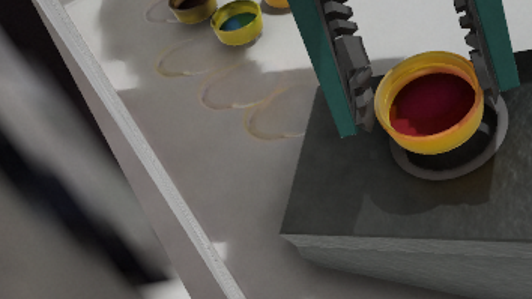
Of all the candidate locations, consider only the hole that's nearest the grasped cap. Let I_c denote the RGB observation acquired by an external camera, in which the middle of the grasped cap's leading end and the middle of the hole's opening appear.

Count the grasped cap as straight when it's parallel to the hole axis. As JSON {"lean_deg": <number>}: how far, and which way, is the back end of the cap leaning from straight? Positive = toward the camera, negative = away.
{"lean_deg": 5}
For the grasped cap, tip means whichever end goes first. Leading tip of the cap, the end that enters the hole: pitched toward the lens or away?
Away
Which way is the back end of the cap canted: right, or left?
It's canted right.
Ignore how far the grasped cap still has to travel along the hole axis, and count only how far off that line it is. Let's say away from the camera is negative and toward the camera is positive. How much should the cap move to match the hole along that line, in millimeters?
-2.1 mm
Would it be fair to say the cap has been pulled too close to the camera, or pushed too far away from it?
pulled
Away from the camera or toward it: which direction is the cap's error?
Toward the camera.
